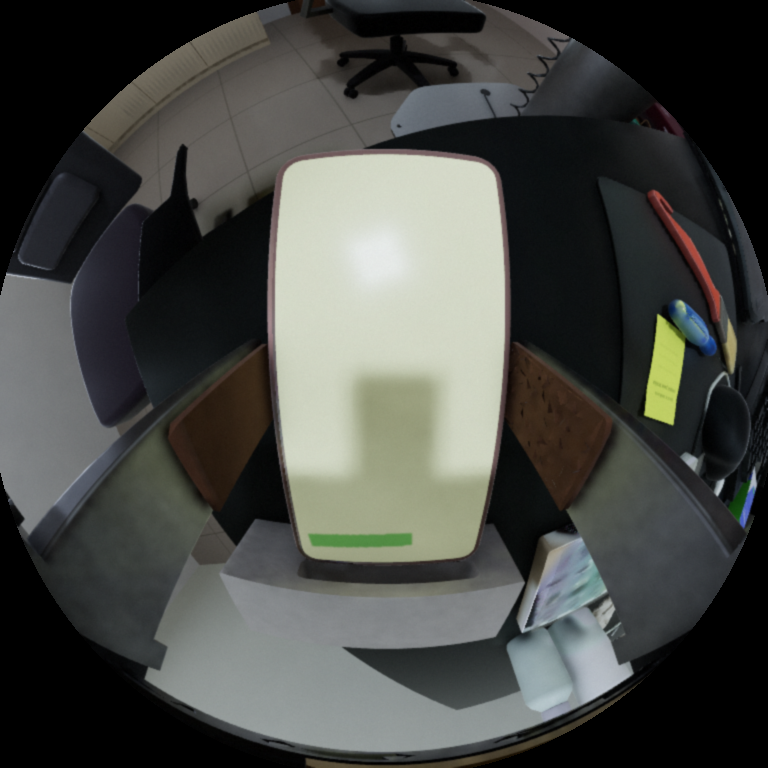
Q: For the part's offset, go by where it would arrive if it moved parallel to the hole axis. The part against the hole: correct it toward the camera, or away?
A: toward the camera

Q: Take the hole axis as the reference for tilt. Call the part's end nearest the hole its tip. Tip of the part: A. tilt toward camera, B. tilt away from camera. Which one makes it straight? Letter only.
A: A

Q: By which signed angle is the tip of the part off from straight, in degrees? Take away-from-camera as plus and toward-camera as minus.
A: +2°
